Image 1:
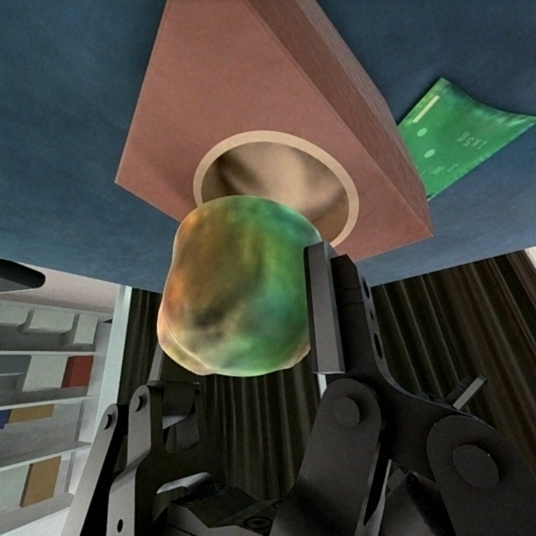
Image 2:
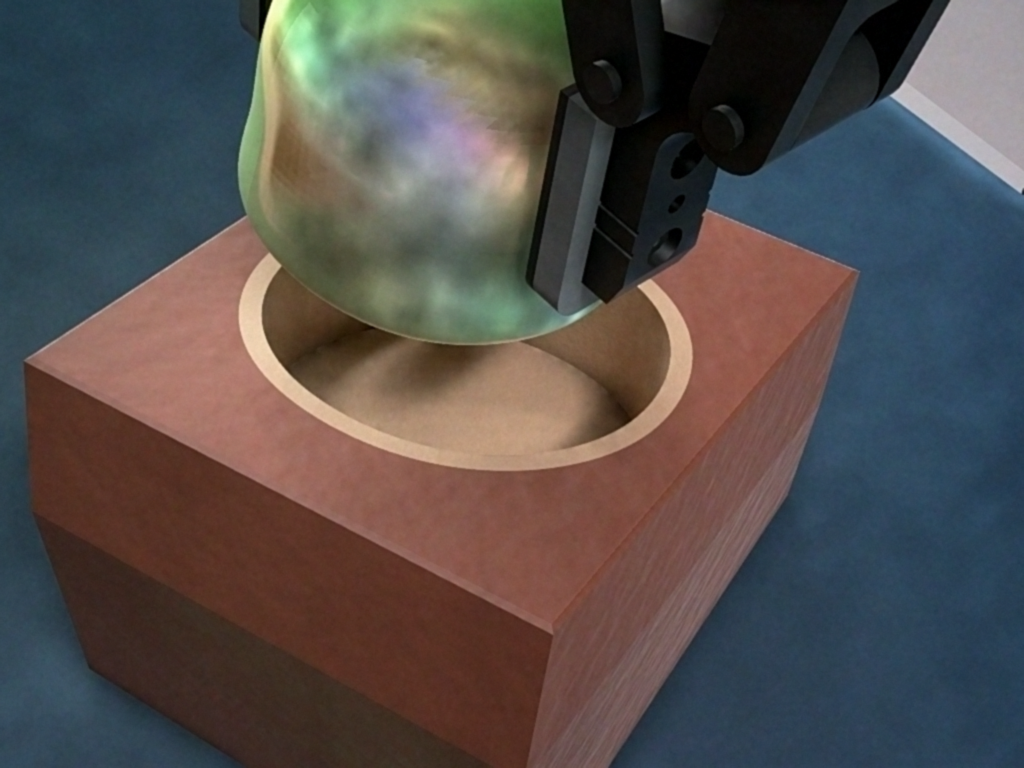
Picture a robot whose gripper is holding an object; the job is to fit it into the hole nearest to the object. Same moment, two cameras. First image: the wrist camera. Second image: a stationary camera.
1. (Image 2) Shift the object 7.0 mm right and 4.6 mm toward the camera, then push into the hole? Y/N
No. Tilt the object's tail end 4° left and 8° away from the camera, pivoting on its leading end. Then make that move, and guide it straight in.
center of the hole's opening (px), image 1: (271, 213)
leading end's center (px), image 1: (250, 249)
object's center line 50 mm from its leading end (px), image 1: (233, 373)
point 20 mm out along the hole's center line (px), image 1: (261, 249)
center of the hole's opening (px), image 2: (468, 323)
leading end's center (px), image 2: (437, 214)
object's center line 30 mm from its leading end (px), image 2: (472, 56)
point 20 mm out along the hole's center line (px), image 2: (483, 217)
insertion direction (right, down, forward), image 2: [-0.13, 0.79, 0.60]
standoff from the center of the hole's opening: 16.7 mm
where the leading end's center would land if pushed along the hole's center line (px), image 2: (427, 301)
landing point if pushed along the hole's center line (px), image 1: (259, 220)

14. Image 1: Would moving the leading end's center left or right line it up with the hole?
right
